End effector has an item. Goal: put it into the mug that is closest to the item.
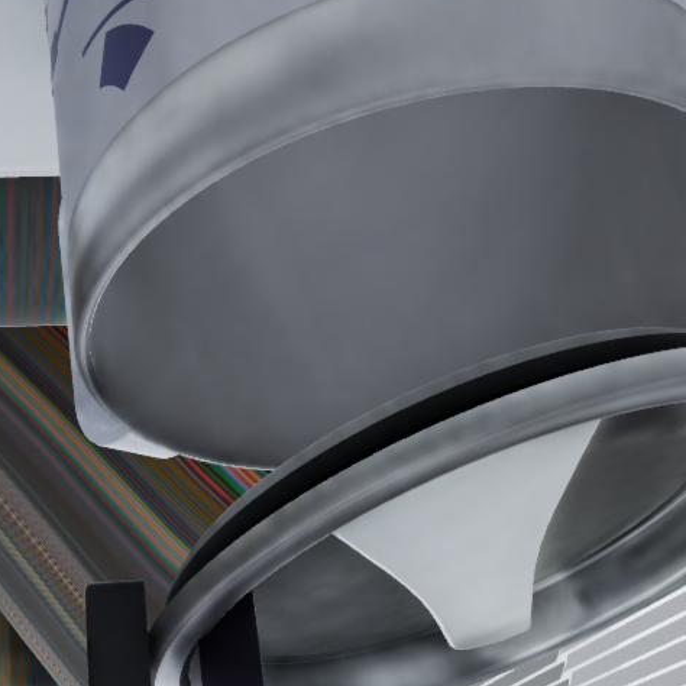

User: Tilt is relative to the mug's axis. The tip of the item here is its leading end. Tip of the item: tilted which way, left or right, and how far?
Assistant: 12° to the left
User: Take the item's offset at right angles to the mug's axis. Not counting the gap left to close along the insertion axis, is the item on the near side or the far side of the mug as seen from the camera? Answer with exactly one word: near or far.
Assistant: far
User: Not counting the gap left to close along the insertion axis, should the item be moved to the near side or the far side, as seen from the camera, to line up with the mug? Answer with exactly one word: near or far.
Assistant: near
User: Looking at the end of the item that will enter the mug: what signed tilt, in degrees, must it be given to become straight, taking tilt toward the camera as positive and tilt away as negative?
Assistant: 2°
